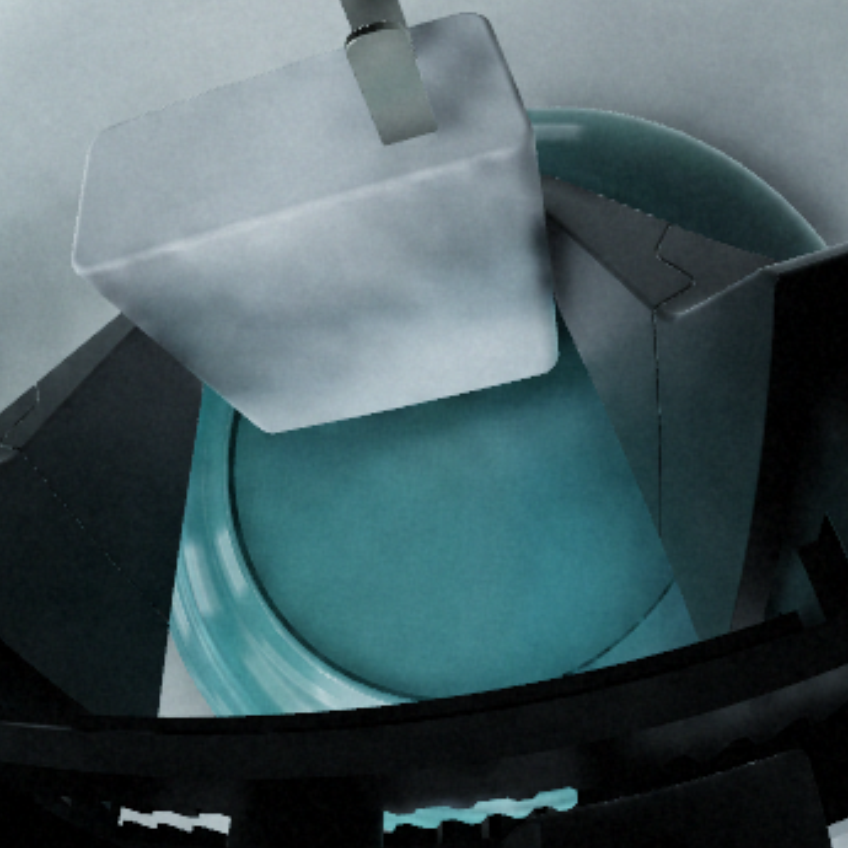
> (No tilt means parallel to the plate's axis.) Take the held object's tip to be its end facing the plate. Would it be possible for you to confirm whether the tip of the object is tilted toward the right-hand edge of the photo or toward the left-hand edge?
It is tilted toward the left-hand edge.
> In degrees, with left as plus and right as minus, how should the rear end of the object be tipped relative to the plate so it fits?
+10°
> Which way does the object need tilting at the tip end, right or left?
Right
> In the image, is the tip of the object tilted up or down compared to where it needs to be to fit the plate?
down
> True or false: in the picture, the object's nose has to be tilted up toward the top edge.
True
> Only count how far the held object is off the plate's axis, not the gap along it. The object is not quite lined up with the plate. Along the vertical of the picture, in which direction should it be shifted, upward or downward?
Downward
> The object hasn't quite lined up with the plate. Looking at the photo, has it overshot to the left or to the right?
It has overshot to the left.
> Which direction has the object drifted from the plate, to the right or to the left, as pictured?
It has drifted to the left.
